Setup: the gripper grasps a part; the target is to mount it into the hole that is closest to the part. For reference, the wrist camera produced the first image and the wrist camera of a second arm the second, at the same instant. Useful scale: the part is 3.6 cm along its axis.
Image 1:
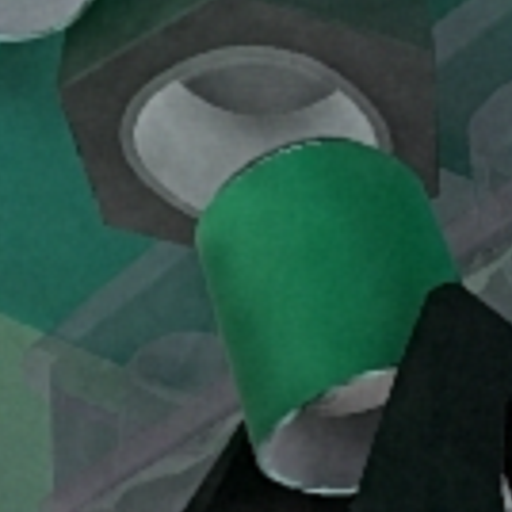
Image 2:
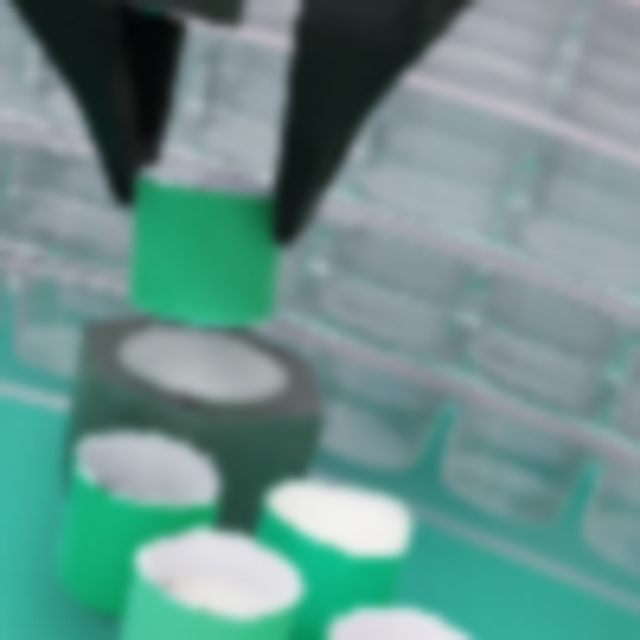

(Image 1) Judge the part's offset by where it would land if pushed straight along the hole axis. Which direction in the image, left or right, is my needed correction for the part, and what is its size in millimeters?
Left, 6.1 mm

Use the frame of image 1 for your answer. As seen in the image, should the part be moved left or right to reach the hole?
Left

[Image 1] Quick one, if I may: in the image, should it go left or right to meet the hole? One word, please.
left

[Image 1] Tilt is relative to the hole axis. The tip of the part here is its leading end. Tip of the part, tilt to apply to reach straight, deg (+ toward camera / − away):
-2°

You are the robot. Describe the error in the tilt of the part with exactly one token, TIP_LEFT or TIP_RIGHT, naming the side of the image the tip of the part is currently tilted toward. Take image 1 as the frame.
TIP_LEFT
